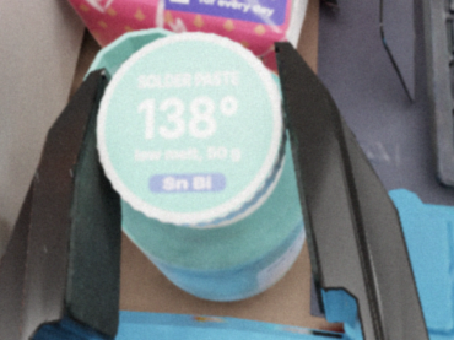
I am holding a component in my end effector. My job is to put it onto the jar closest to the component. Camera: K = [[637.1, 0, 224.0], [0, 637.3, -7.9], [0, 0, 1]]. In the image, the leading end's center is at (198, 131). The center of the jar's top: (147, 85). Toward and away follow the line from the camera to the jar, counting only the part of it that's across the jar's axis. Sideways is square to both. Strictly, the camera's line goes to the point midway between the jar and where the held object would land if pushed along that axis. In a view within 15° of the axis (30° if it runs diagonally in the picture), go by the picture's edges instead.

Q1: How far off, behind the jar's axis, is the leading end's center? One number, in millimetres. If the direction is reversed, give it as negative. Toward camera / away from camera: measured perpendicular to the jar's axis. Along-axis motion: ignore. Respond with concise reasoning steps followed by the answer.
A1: Leading end at (198, 131), jar at (147, 85)
Gap along the axis ≈ 11.9 mm
Pushed straight on, it lands at (203, 149)
Its miss has a component of 80.1 px toward the viewer
Scale that way ≈ 3.95 px/mm
Offset = 80.1 / 3.95 = 20.3 mm
So: -20.3
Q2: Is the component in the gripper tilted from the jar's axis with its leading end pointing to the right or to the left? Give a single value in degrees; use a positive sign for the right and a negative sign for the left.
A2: 8
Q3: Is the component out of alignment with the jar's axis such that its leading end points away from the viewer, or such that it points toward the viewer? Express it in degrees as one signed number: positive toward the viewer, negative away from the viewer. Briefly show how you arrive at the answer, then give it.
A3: If it were straight, the component would be seen about 21° from end-on
It's seen about 13° from end-on
Its rear end leans 21 - 13 = 8° toward the viewer, so its leading end points away from the viewer
So: -8
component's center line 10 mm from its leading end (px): (189, 124)
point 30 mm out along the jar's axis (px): (122, 26)
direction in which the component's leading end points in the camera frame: [0.13, 0.35, 0.93]
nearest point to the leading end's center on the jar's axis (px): (138, 64)
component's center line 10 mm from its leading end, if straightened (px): (193, 114)
